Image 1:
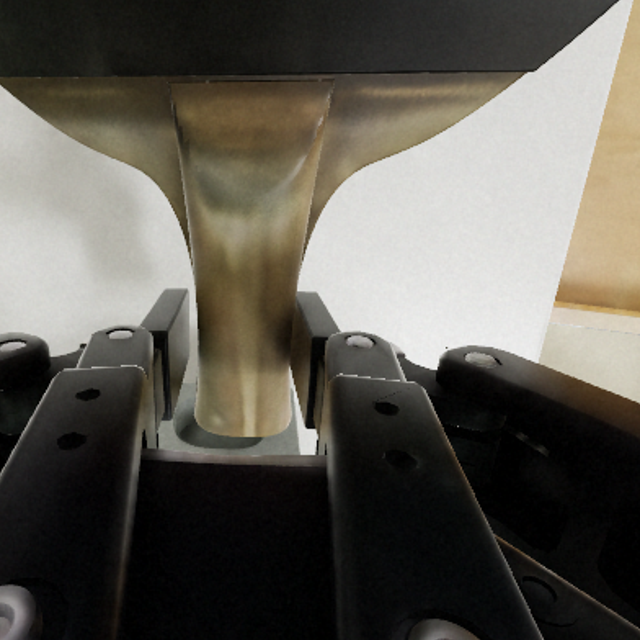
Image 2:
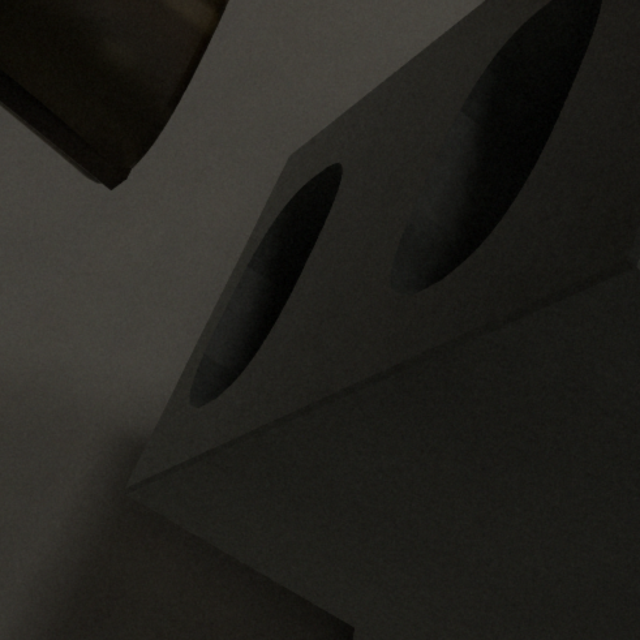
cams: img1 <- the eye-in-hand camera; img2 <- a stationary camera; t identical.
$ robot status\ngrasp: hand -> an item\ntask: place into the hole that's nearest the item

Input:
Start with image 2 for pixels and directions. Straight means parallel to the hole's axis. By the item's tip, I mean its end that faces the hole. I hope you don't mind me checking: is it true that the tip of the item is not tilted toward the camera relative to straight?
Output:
Yes
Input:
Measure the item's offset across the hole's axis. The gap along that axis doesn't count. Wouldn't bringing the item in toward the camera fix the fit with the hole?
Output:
No
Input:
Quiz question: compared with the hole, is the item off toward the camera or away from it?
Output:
Toward it
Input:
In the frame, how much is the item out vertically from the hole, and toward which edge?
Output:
15.3 mm, toward the top edge
